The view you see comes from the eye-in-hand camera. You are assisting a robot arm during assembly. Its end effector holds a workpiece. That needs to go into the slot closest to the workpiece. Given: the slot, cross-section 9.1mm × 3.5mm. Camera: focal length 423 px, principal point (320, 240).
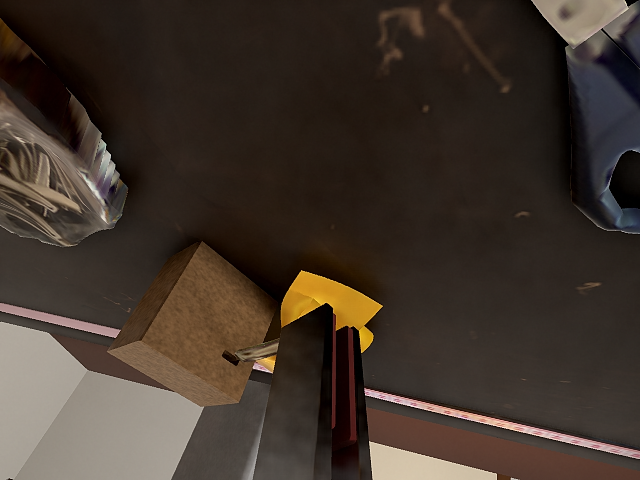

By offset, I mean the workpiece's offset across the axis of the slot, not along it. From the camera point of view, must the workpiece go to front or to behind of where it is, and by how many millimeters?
To front, 1.7 mm

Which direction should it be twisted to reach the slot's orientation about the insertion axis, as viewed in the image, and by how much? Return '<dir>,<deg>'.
counterclockwise,12

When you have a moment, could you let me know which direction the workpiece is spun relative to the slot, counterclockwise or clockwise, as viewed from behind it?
Clockwise

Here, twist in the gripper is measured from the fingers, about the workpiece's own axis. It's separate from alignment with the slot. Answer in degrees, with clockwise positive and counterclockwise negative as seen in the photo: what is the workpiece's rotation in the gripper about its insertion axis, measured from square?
+12°
